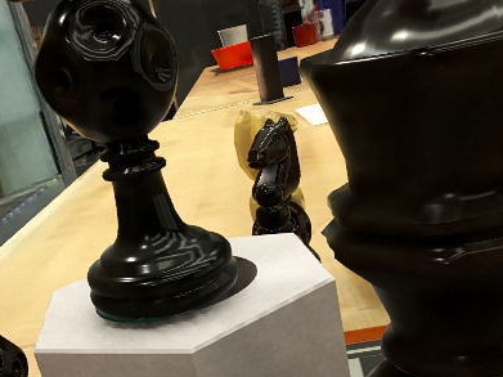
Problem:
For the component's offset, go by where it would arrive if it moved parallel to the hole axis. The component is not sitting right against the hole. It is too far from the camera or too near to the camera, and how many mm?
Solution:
Too near to the camera, by 6.3 mm.
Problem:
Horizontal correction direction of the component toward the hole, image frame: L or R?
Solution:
R
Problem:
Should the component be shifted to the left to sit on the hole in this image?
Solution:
No
